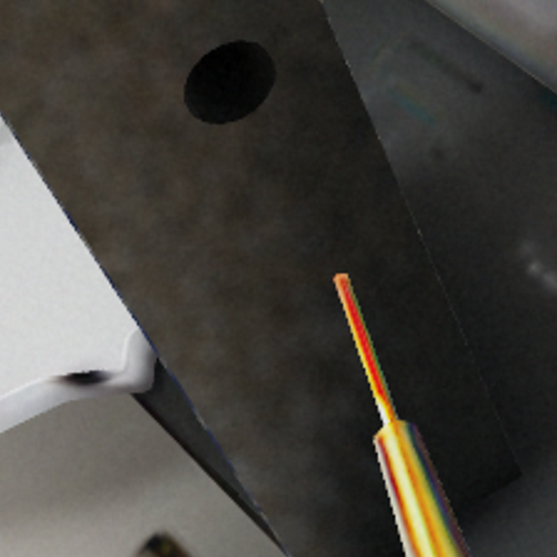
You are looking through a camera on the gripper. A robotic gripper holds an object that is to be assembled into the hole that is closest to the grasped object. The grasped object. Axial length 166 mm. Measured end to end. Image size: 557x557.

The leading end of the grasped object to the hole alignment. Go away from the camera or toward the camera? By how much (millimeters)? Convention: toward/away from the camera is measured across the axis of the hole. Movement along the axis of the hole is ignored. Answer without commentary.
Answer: Toward, 8 mm

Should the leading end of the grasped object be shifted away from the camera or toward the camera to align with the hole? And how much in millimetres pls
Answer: Toward, 8 mm

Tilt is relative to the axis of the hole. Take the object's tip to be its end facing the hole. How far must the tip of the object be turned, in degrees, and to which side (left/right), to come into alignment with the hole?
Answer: 12 degrees, left

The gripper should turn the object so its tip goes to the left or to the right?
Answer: So the tip goes to the left.

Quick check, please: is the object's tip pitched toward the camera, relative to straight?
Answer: Yes

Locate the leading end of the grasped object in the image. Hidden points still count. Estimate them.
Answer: (340, 277)

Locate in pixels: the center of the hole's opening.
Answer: (230, 83)

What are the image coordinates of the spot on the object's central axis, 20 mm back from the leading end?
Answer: (424, 516)

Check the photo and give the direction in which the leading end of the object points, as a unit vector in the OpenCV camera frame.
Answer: [-0.32, -0.89, 0.34]

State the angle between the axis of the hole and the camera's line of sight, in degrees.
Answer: 44 degrees

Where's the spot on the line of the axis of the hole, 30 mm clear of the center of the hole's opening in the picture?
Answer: (415, 362)

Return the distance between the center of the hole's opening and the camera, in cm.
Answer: 16.1 cm

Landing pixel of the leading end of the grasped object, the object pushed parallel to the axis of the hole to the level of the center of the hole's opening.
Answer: (262, 157)

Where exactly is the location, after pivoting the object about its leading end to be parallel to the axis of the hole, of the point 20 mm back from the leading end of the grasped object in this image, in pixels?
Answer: (467, 470)

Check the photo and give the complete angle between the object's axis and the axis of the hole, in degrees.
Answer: 15 degrees
